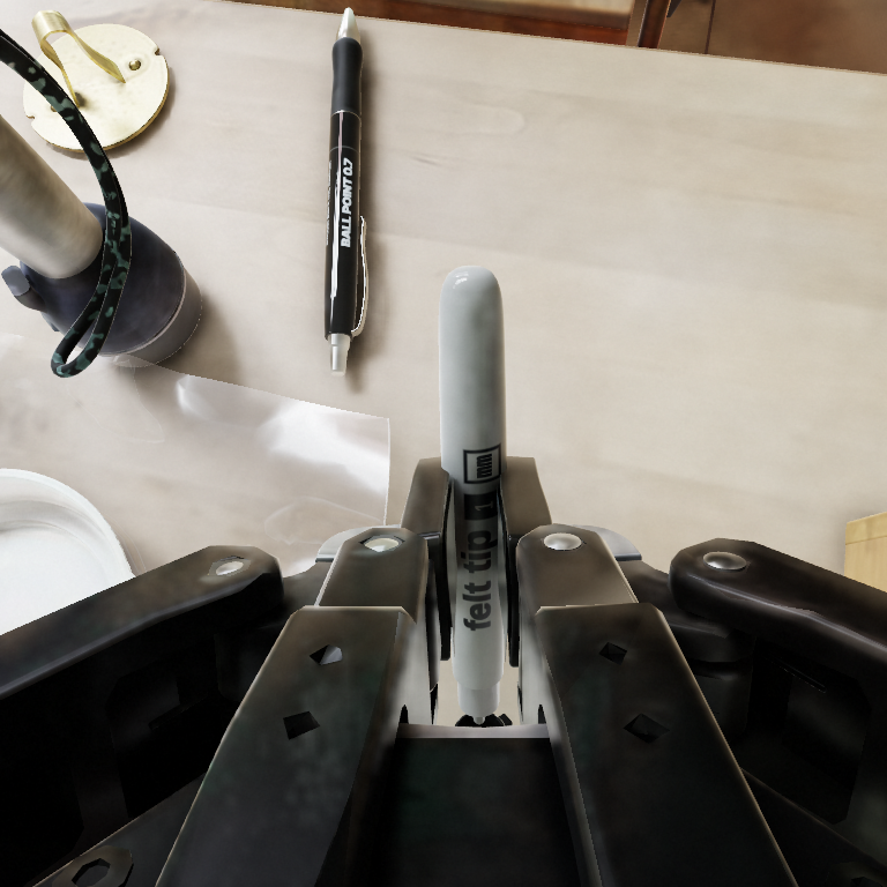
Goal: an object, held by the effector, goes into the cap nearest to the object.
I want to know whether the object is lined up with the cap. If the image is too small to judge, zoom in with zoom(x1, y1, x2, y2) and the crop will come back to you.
zoom(380, 660, 550, 830)
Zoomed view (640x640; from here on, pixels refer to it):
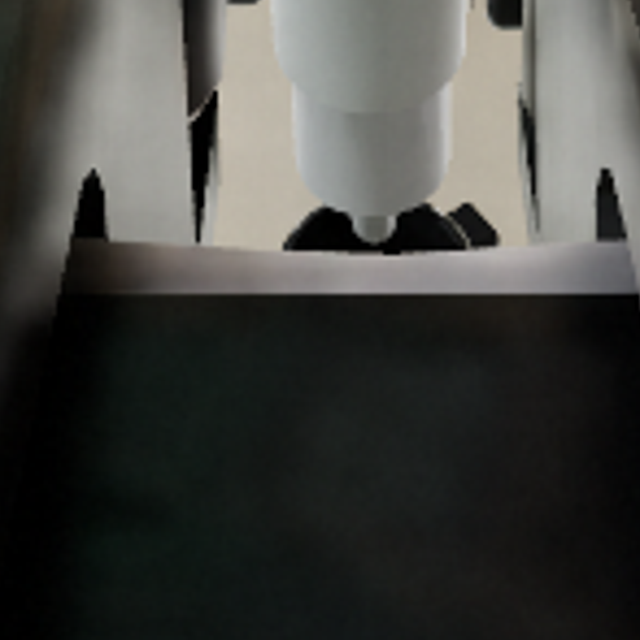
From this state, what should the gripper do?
It's lined up and straight, so push it straight in.
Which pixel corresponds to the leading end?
(374, 234)
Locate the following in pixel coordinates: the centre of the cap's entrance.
(377, 268)
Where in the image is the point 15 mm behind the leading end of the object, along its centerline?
(370, 61)
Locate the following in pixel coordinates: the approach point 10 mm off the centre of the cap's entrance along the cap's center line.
(376, 157)
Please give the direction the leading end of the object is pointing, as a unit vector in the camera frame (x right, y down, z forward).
[0.04, 0.87, 0.49]
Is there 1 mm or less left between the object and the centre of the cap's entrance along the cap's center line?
no
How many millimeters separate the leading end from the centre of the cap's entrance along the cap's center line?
3.2 mm
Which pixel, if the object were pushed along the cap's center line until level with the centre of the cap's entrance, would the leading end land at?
(374, 269)
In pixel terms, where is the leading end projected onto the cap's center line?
(377, 233)
